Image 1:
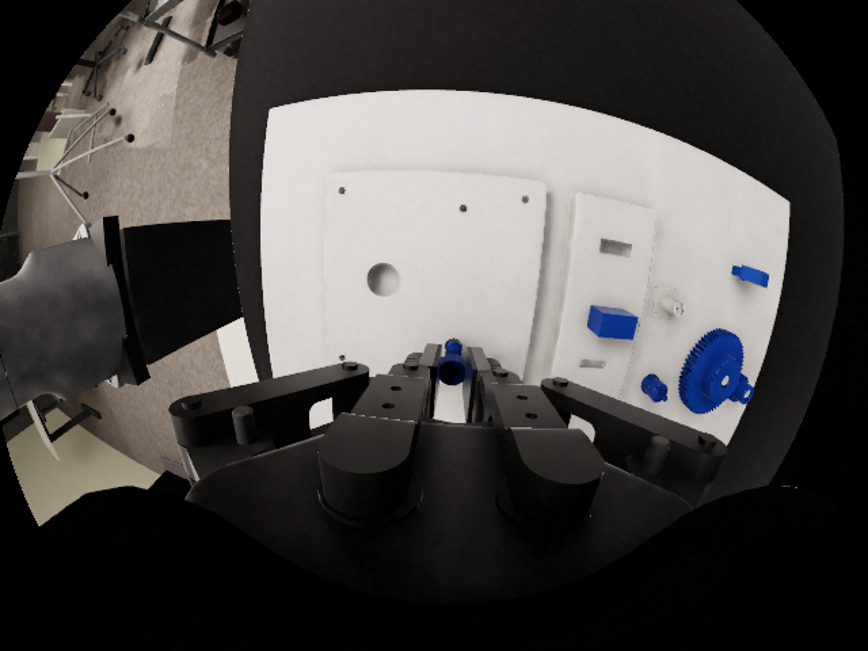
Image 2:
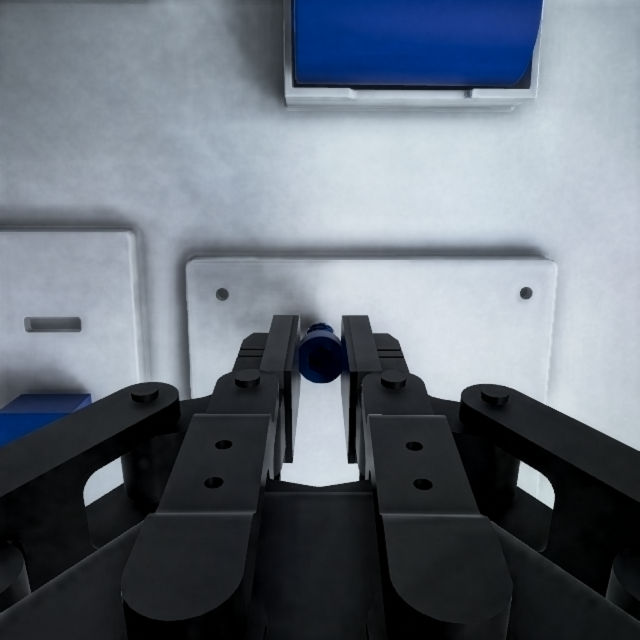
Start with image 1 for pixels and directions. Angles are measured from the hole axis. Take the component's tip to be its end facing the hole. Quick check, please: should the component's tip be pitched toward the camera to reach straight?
No

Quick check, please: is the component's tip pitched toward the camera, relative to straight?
Yes

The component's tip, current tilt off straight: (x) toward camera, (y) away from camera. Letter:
x
